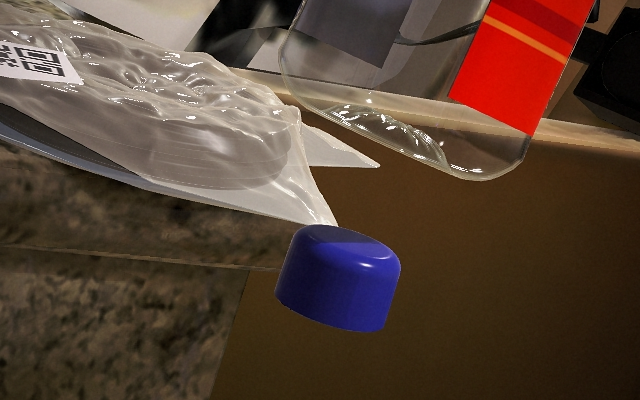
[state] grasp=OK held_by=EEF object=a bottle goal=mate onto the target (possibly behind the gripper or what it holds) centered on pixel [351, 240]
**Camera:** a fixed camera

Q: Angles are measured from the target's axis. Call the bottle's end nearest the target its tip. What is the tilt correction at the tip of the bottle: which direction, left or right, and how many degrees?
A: Right, 6°
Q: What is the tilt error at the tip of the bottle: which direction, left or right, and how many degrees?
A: Left, 6°
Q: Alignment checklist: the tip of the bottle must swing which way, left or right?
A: right
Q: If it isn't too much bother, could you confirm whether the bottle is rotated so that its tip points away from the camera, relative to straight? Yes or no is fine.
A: No
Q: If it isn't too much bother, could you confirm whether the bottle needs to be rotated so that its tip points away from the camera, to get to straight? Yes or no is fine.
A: Yes
